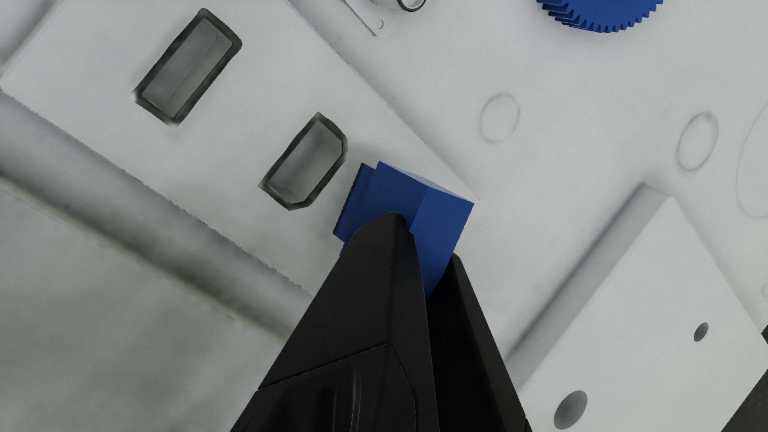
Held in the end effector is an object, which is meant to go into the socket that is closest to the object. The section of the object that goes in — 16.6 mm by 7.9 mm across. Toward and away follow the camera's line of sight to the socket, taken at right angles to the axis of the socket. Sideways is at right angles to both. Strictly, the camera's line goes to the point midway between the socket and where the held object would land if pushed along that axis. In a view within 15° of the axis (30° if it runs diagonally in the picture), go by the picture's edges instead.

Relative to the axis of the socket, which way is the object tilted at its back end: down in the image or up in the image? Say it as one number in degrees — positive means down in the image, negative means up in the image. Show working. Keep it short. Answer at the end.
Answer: Leading end at (361, 202)
20 mm back along its center line: (411, 235)
If it were straight, that would be at (411, 238)
The difference has a component of 2.3 px up in the image
At about 5.18 px/mm, that's 2.3 / 5.18 = 0.4 mm
Its back end leans asin(0.4 / 20) = 1° that way, so its leading end points down in the image
So: -1

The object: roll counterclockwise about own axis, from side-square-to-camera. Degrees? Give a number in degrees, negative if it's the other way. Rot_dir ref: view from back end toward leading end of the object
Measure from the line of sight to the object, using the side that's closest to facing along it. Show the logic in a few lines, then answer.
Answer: Across its leading end, its midline runs from (347, 237) to (376, 167)
Square to the camera, that would run from (340, 234) to (382, 170)
So it's rolled about 12° counterclockwise
So: 12

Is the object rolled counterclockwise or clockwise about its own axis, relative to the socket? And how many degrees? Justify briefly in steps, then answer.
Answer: Across its leading end, its midline runs from (347, 237) to (376, 167)
Matched to the socket, that would run from (338, 233) to (384, 172)
So it's rolled about 18° counterclockwise
So: Counterclockwise, 18°

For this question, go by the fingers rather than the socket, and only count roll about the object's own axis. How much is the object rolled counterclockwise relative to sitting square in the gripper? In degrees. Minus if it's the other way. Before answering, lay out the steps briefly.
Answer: Across its leading end, its midline runs from (347, 237) to (376, 167)
Square in the fingers, that would run from (339, 234) to (383, 171)
So it's rolled about 14° counterclockwise
So: 14

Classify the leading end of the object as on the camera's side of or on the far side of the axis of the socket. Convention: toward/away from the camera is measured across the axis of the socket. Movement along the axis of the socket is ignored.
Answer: Far side
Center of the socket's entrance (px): (308, 165)
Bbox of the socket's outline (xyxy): [267, 120, 343, 204]
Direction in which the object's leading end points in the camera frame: [-0.51, -0.33, 0.79]
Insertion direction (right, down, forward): [-0.51, -0.36, 0.78]
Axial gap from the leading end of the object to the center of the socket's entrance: 23.2 mm
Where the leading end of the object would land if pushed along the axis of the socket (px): (315, 170)
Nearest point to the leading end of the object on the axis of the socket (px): (354, 197)
